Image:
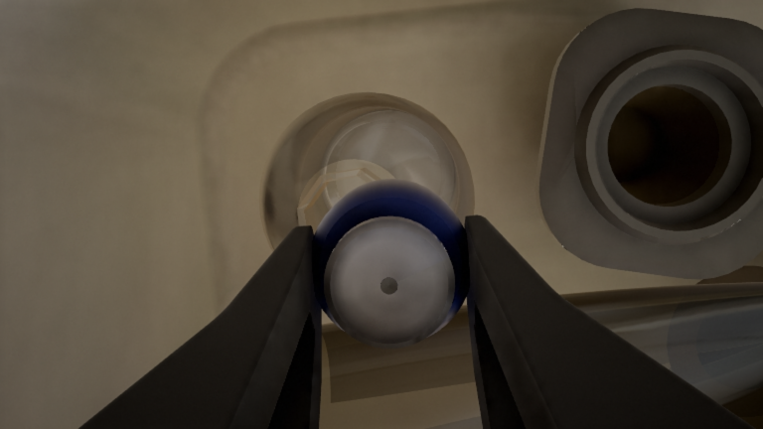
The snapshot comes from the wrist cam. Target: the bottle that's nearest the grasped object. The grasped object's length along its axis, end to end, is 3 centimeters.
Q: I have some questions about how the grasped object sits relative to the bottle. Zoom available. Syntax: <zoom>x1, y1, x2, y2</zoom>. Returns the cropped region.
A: <zoom>230, 70, 530, 370</zoom>
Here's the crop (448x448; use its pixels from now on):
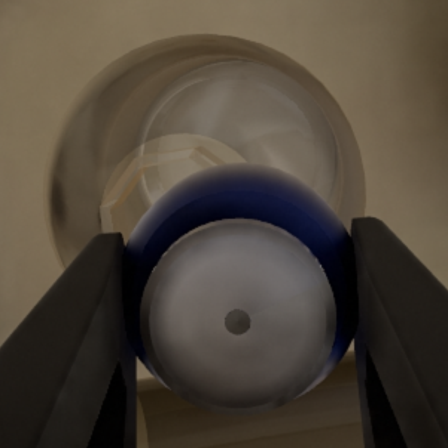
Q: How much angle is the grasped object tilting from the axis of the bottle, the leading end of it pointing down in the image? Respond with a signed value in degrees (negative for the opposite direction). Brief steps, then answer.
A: Leading end at (241, 273)
30 mm back along its center line: (237, 322)
If it were straight, that would be at (228, 319)
The difference has a component of 2.3 px down in the image
At about 10.61 px/mm, that's 2.3 / 10.61 = 0.2 mm
Its rear end leans asin(0.2 / 30) = 0° that way
Answer: 0
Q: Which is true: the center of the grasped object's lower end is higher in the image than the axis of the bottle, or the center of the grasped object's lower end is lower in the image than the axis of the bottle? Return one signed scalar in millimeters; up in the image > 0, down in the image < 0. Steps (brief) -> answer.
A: Leading end at (241, 273), bottle at (176, 225)
Gap along the axis ≈ 18.1 mm
Pushed straight on, it lands at (246, 254)
Its miss has a component of 28.0 px down in the image
Scale that way ≈ 7.38 px/mm
Offset = 28.0 / 7.38 = 3.8 mm
Answer: -3.8
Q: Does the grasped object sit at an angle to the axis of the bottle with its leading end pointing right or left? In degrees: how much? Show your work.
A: Leading end at (241, 273)
30 mm back along its center line: (237, 322)
If it were straight, that would be at (228, 319)
The difference has a component of 9.0 px right
At about 10.81 px/mm, that's 9.0 / 10.81 = 0.8 mm
Its rear end leans asin(0.8 / 30) = 2° that way, so its leading end points left
Answer: 2° left
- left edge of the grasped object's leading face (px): (129, 273)
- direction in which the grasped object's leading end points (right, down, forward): [0.02, -0.10, 0.99]
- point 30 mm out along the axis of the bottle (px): (150, 253)
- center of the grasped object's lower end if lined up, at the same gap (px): (162, 241)
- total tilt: 2°
